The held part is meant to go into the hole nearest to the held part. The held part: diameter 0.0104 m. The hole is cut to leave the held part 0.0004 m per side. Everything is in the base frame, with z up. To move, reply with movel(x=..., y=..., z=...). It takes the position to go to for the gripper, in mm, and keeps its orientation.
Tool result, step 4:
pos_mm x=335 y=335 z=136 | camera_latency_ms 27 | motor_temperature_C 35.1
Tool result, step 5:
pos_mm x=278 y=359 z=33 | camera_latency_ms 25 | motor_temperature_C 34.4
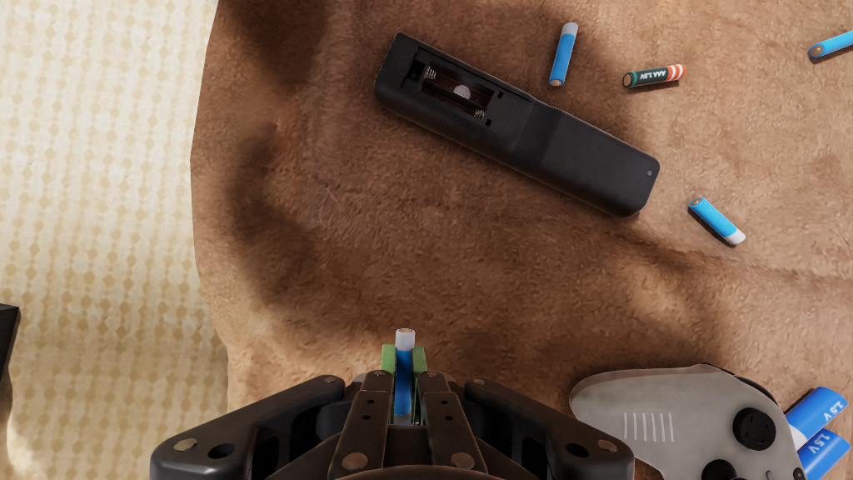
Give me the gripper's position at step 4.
x=335 y=335 z=136
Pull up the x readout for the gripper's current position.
278
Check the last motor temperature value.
34.4 C
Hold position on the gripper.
movel(x=278, y=359, z=33)
